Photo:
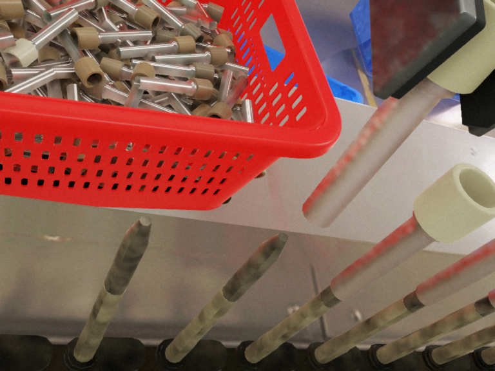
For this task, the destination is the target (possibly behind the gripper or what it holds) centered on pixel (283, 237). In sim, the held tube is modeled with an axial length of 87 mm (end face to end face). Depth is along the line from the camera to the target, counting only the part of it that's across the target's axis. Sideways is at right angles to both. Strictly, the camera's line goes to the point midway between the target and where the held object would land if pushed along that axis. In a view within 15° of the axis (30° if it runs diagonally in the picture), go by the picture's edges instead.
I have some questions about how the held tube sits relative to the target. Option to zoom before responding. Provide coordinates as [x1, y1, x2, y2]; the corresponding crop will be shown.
[260, 150, 370, 260]
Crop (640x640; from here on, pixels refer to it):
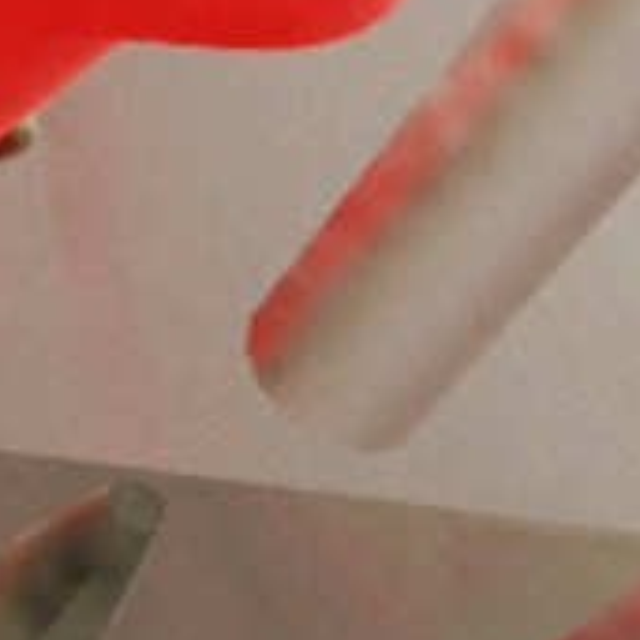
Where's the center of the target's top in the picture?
[137, 505]
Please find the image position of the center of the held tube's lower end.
[334, 371]
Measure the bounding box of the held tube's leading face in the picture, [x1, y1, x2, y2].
[246, 292, 421, 454]
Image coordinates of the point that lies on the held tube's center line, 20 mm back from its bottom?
[506, 163]
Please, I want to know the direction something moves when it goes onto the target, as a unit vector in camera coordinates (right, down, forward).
[-0.39, 0.55, 0.73]
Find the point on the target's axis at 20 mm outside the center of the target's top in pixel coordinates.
[291, 341]
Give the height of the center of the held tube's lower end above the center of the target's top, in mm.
14
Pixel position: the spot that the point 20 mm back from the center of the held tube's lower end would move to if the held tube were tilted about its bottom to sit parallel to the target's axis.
[513, 188]
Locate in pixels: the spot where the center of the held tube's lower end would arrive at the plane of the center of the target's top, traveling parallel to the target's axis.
[226, 482]
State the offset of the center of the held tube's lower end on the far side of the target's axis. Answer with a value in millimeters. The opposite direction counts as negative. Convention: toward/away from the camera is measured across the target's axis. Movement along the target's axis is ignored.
7
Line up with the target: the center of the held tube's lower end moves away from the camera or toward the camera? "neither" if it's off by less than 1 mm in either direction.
toward
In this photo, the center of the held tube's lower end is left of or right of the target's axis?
right
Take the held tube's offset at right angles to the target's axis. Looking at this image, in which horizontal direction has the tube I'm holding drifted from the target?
To the right.
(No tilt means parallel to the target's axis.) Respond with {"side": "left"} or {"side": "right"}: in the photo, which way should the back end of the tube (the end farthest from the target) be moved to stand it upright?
{"side": "right"}
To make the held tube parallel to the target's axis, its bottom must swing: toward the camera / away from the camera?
away
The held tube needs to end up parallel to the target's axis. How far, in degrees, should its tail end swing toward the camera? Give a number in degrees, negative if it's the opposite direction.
4
